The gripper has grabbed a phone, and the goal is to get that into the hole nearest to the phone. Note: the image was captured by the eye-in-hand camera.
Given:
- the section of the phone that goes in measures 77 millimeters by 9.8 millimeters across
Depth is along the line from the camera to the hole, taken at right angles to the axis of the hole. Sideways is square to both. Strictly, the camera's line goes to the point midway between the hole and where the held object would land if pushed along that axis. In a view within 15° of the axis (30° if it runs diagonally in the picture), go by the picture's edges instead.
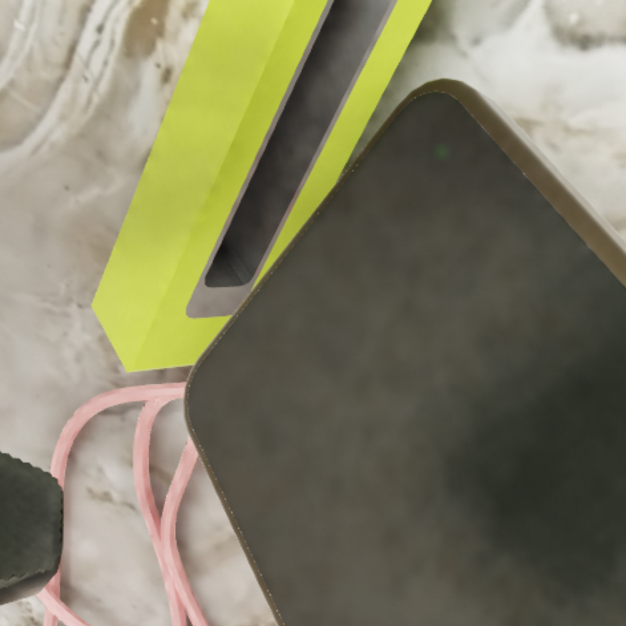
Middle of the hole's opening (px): (305, 121)
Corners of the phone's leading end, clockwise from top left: (415, 74), (450, 95), (220, 378), (180, 372)
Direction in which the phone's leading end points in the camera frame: [-0.47, -0.69, 0.55]
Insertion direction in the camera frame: [-0.53, -0.70, 0.48]
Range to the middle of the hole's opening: 17.1 cm
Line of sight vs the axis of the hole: 49 degrees
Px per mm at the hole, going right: 5.8
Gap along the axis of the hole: 17 mm
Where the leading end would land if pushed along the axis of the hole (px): (263, 178)
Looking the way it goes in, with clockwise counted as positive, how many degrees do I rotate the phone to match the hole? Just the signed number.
-14
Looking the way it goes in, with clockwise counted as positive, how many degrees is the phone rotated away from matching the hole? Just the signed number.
+14
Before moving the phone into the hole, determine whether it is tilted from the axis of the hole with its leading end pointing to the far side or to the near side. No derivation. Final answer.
Far side
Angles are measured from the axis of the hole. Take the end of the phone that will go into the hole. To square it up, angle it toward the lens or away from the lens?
Toward the lens
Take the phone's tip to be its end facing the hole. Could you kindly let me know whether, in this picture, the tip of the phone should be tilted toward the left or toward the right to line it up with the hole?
The tip should be tilted toward the left.
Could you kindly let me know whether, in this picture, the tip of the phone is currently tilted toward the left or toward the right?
The tip is tilted toward the right.
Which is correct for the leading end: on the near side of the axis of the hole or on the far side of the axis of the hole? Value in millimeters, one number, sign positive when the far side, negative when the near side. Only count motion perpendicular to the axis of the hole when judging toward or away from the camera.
+5
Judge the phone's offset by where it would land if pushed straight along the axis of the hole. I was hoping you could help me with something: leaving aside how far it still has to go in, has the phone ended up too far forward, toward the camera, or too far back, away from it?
back
